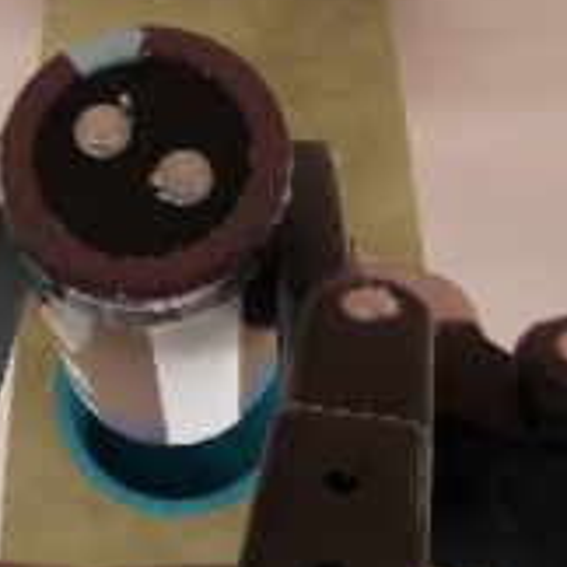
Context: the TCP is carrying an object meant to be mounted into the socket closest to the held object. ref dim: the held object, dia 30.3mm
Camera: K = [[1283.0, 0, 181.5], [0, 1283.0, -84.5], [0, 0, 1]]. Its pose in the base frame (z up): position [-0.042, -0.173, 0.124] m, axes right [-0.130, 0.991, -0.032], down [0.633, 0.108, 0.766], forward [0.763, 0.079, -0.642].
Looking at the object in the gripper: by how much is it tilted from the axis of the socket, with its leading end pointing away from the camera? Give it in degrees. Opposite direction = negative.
6

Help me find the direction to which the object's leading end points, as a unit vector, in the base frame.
[0.98, 0.17, -0.09]

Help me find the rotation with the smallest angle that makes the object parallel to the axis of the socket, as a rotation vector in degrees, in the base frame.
[1, -5, 2]

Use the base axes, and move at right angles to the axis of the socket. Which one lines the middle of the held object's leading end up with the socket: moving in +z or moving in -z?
+z

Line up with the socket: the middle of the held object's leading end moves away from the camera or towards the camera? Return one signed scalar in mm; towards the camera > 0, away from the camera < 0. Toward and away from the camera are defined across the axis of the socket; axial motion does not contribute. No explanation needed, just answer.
1.9

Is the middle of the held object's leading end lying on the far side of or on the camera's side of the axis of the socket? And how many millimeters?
far side, 1.9 mm

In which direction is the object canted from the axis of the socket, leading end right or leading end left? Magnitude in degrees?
left, 1°

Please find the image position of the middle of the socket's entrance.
(179, 380)

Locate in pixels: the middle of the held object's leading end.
(171, 332)

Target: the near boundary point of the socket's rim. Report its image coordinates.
(205, 496)

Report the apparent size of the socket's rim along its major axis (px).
229 px

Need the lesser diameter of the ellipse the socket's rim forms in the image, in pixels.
221 px

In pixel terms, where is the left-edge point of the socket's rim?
(68, 408)

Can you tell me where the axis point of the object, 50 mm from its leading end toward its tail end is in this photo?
(148, 190)

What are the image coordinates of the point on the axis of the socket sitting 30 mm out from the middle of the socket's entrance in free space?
(160, 295)

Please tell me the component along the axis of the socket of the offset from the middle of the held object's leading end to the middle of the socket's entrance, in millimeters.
13.1 mm

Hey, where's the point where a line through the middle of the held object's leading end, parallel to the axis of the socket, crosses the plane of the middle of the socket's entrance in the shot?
(178, 367)

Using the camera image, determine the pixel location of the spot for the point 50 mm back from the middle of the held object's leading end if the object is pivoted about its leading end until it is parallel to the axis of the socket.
(131, 153)

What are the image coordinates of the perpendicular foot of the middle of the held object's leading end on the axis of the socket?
(171, 346)
